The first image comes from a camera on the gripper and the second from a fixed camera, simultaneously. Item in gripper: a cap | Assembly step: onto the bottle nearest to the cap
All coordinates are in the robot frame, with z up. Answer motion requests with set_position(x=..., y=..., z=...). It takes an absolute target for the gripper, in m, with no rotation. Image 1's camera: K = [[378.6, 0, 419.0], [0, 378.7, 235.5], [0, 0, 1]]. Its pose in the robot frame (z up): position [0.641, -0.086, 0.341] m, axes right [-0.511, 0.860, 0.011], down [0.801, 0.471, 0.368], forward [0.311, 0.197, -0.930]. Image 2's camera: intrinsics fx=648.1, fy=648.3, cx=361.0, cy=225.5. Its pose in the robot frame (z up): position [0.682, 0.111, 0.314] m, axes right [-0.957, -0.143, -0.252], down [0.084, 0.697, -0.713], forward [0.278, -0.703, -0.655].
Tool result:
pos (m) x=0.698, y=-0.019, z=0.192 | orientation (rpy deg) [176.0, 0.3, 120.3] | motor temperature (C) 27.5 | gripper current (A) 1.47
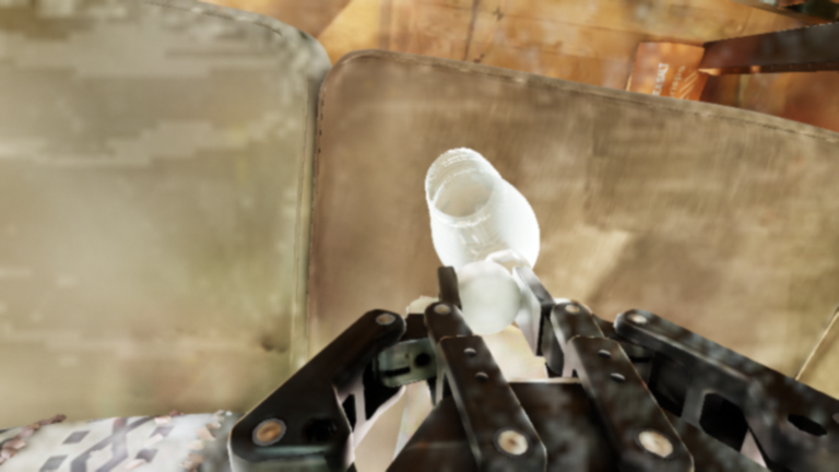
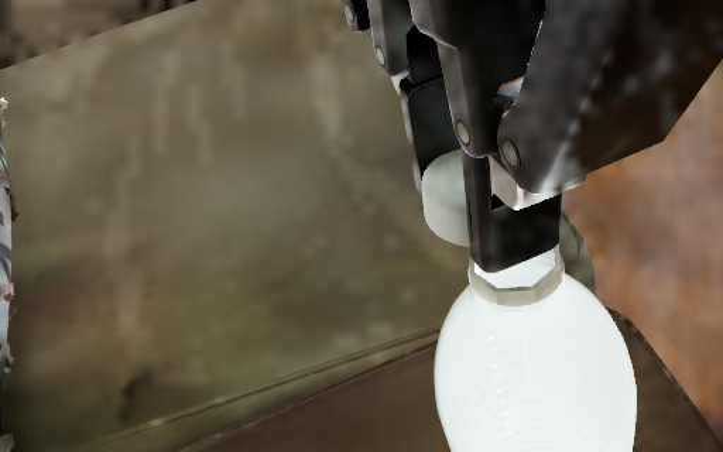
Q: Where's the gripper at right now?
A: x=0.698, y=-0.019, z=0.192
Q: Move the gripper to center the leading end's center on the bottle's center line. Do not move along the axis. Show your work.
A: Now at x=0.698, y=-0.019, z=0.192
Move by x=-0.008, y=0.011, z=0.000
x: 0.698 - 0.008 = 0.690
y: -0.019 + 0.011 = -0.008
z: 0.192 + 0.000 = 0.192
Final answer: set_position(x=0.690, y=-0.008, z=0.192)
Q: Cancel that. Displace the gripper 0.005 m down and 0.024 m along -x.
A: set_position(x=0.674, y=-0.019, z=0.187)
